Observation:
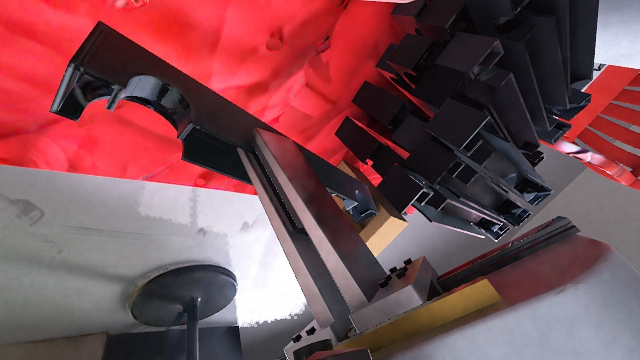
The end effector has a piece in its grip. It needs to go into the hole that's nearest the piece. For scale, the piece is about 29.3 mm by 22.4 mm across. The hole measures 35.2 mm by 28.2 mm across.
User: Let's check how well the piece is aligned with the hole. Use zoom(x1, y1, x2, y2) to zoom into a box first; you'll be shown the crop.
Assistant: zoom(280, 110, 430, 260)
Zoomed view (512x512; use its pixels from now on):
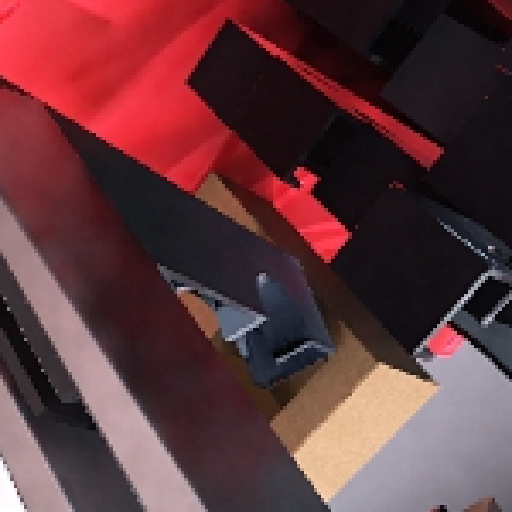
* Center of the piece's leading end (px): [282, 323]
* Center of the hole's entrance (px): [261, 352]
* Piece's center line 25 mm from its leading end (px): [232, 299]
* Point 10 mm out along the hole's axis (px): [238, 344]
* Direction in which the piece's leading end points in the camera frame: [0.63, 0.32, 0.71]
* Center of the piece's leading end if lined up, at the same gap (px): [254, 349]
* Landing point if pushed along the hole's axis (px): [289, 326]
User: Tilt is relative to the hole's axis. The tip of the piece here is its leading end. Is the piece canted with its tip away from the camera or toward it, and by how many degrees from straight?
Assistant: Tip away from the camera, 7°
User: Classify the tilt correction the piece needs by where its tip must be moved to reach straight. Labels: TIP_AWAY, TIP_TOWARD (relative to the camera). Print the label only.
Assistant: TIP_TOWARD
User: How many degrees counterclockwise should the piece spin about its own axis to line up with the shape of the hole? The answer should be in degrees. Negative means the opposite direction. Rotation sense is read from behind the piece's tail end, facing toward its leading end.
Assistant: 17
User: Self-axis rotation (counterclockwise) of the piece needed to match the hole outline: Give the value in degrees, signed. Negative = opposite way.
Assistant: 17
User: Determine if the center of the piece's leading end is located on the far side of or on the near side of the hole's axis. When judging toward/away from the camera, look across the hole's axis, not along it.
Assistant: Near side
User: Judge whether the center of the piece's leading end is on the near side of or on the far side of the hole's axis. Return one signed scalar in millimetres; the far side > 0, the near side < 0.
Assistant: -6
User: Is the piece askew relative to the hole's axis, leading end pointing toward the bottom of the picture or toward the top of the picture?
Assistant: Down
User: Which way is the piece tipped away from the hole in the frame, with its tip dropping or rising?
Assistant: dropping
